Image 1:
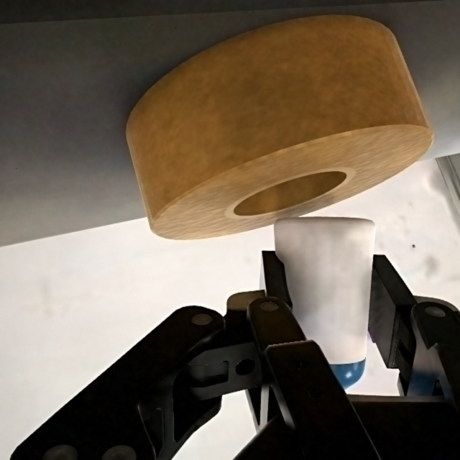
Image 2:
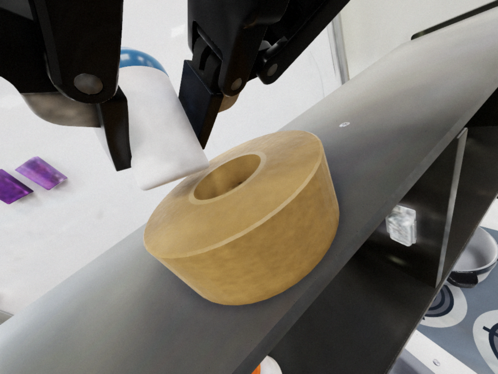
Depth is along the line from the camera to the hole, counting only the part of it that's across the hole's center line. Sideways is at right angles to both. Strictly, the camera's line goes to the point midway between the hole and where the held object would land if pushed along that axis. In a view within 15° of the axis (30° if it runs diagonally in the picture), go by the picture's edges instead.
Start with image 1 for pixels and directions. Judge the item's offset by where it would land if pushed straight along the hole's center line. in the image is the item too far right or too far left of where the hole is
too far right

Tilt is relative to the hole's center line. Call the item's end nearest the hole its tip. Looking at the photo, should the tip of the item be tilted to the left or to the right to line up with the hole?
To the left.

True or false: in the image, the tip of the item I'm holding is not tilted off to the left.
True

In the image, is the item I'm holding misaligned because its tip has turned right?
Yes

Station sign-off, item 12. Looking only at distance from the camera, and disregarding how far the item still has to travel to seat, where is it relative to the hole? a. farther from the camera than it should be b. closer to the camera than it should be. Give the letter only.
a

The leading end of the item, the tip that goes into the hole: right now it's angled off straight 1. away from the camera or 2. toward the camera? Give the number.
2

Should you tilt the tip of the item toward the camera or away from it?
away

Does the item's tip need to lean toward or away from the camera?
It needs to lean away from the camera.
